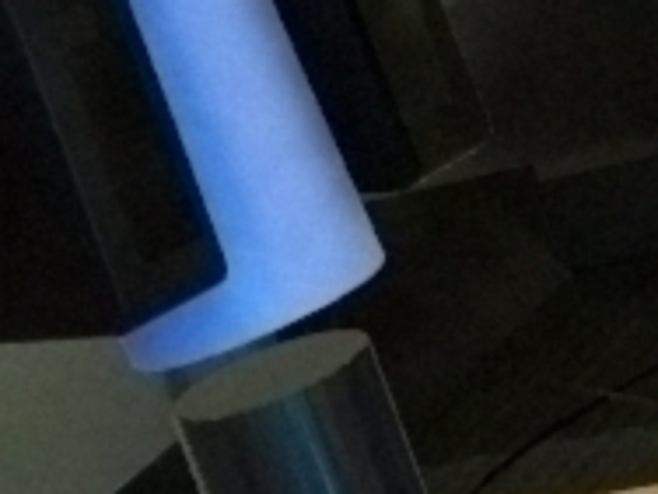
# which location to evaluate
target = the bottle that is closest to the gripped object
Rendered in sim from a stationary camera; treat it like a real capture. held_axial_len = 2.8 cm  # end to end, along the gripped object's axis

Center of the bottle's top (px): (268, 373)
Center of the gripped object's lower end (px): (260, 313)
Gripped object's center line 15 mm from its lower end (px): (167, 98)
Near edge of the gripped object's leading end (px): (268, 334)
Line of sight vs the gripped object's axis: 81°
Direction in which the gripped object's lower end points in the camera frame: [0.37, 0.92, 0.14]
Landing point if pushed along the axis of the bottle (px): (279, 361)
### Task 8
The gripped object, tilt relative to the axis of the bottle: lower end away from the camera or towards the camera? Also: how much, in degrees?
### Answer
Towards, 4°
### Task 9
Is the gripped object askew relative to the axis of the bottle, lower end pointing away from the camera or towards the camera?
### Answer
Towards
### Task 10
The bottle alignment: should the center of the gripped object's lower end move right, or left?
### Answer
Left
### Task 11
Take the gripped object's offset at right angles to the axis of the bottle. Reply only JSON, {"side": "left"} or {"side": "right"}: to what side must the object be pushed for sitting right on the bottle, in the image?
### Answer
{"side": "left"}
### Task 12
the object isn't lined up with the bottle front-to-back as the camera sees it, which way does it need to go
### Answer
forward, toward the camera
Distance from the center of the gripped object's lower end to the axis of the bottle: 2 mm
